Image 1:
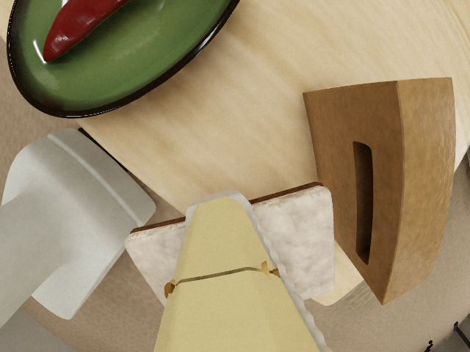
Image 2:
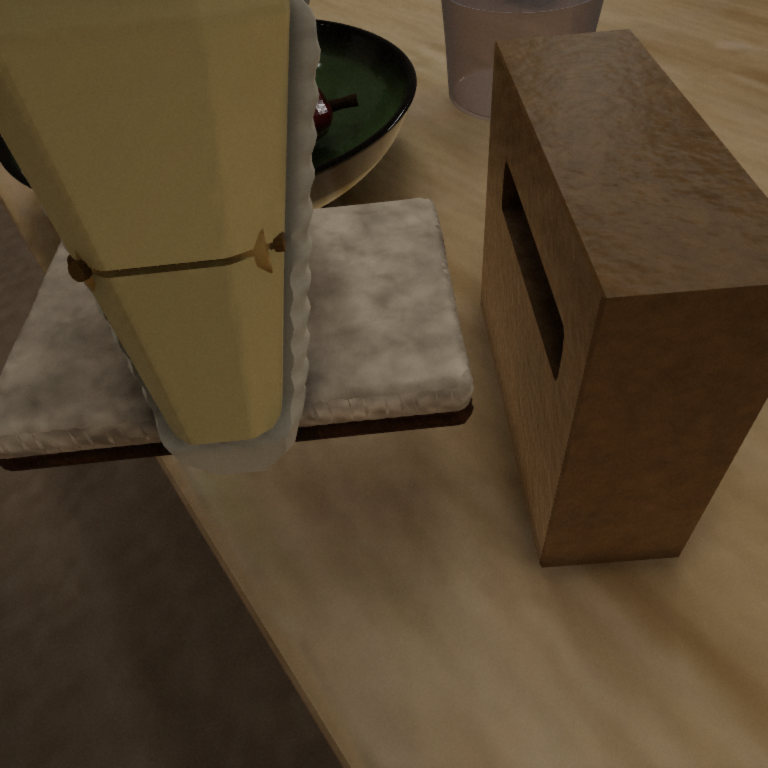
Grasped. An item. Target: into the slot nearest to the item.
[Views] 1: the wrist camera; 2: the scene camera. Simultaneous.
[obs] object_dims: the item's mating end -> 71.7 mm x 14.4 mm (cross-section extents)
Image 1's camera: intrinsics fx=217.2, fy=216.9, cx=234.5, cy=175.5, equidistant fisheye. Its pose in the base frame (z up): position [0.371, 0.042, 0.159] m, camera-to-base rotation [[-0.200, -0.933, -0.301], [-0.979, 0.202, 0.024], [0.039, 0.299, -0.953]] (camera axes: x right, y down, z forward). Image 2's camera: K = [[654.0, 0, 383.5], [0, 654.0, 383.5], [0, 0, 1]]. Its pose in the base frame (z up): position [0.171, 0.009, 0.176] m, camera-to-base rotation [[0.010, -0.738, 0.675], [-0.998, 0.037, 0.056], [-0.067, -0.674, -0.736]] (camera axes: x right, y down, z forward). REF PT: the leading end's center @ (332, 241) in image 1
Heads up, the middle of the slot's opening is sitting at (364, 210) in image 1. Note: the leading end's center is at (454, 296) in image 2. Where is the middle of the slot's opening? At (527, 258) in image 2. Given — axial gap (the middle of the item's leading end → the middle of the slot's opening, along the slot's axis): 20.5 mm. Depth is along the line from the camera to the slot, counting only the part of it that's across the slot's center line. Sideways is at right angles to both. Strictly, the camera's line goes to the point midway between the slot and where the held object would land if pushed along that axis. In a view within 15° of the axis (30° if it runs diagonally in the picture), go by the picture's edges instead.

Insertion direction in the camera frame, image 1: [0.97, -0.26, -0.04]
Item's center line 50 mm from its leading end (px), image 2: (253, 318)
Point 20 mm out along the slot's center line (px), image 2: (450, 264)
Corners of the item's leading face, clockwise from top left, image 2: (437, 196), (478, 379), (477, 420), (438, 236)
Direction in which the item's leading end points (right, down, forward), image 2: [0.99, -0.11, -0.02]
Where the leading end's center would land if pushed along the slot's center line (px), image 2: (538, 289)
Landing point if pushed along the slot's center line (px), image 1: (364, 229)
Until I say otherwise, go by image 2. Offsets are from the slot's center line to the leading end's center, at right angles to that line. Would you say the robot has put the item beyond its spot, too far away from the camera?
No
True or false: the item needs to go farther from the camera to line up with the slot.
True
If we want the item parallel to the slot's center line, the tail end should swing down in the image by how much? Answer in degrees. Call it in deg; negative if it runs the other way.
-1
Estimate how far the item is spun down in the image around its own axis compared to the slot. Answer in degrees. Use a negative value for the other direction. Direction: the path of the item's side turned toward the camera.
0
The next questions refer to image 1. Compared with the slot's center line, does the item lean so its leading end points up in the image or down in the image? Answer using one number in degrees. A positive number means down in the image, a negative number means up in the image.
0
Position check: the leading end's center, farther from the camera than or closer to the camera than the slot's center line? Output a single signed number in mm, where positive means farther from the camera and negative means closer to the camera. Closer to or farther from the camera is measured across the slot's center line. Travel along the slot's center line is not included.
7.9
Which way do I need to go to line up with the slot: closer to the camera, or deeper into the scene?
Closer to the camera.
